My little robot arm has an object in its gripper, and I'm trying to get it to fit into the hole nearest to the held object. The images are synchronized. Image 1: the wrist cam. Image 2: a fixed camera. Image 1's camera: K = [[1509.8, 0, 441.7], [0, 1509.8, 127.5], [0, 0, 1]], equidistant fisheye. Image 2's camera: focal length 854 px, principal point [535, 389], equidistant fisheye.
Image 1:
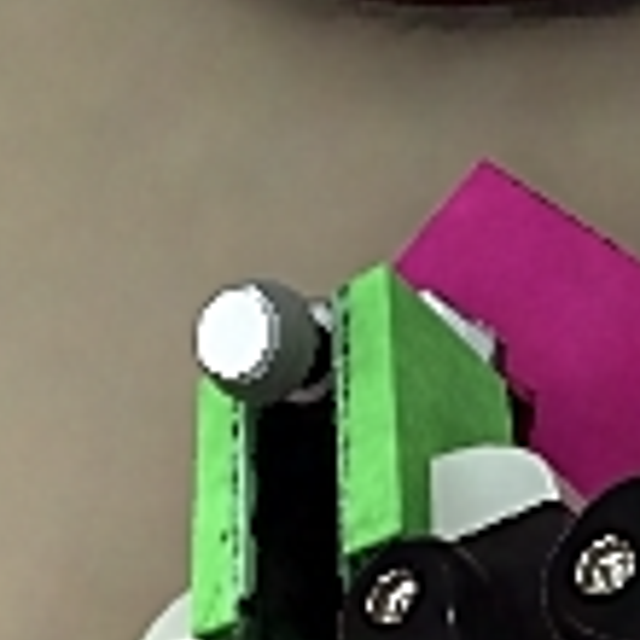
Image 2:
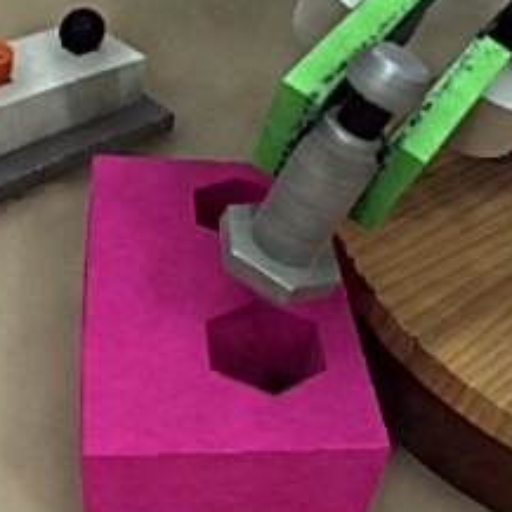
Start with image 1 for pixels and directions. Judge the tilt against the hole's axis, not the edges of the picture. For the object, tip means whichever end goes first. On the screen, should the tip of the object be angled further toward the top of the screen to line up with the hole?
No
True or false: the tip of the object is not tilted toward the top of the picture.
False
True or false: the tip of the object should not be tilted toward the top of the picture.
True
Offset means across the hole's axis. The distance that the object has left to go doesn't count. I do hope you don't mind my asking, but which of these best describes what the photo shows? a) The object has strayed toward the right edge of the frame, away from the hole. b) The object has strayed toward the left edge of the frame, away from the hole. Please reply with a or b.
a
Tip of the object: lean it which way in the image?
Left
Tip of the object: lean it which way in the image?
Left
